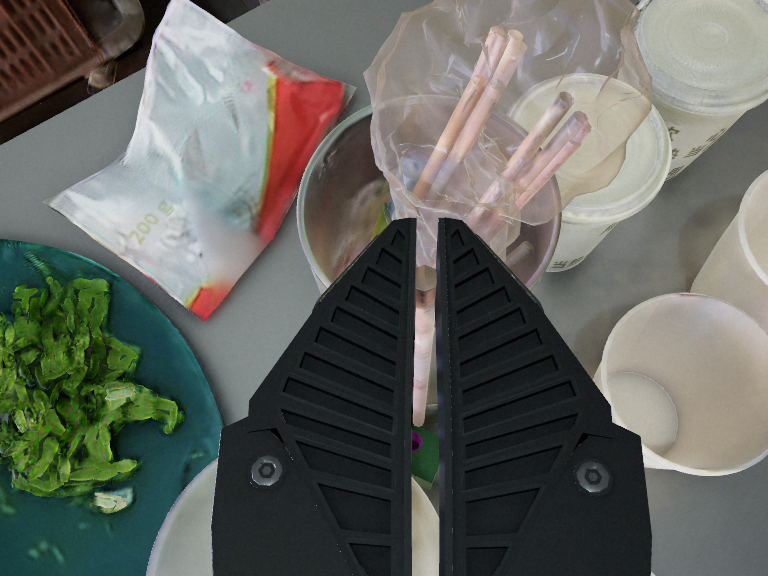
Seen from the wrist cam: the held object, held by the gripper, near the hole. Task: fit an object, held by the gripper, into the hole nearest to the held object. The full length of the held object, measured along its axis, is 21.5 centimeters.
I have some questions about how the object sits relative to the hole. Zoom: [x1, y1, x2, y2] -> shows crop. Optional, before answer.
[370, 380, 470, 480]
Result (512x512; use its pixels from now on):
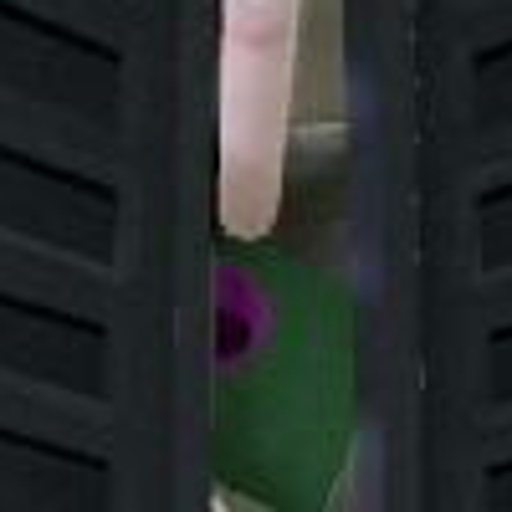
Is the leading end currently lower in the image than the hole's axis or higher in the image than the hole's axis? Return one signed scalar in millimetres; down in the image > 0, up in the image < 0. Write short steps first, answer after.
Leading end at (247, 211), hole at (212, 314)
Gap along the axis ≈ 6.3 mm
Pushed straight in, it lands at (247, 222)
Its miss has a component of 91.4 px up in the image
Scale that way ≈ 10.35 px/mm
Offset = 91.4 / 10.35 = 8.8 mm
Final answer: -8.8
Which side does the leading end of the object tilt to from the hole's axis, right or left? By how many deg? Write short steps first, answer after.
Leading end at (247, 211)
50 mm back along its center line: (251, 132)
If it were straight, that would be at (248, 107)
The difference has a component of 2.1 px right
At about 12.07 px/mm, that's 2.1 / 12.07 = 0.2 mm
Its upper end leans asin(0.2 / 50) = 0° that way
Final answer: 0 deg
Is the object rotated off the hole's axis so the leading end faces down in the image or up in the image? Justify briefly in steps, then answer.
Leading end at (247, 211)
50 mm back along its center line: (251, 132)
If it were straight, that would be at (248, 107)
The difference has a component of 25.4 px down in the image
At about 11.99 px/mm, that's 25.4 / 11.99 = 2.1 mm
Its upper end leans asin(2.1 / 50) = 2° that way, so its leading end points up in the image
Final answer: Up
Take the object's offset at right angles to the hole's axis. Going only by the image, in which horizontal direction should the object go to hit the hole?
Leftward
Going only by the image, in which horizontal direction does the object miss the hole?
Rightward
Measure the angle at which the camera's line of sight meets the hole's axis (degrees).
8 deg
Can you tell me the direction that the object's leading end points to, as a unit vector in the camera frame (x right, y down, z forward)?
[0.04, 0.31, 0.95]
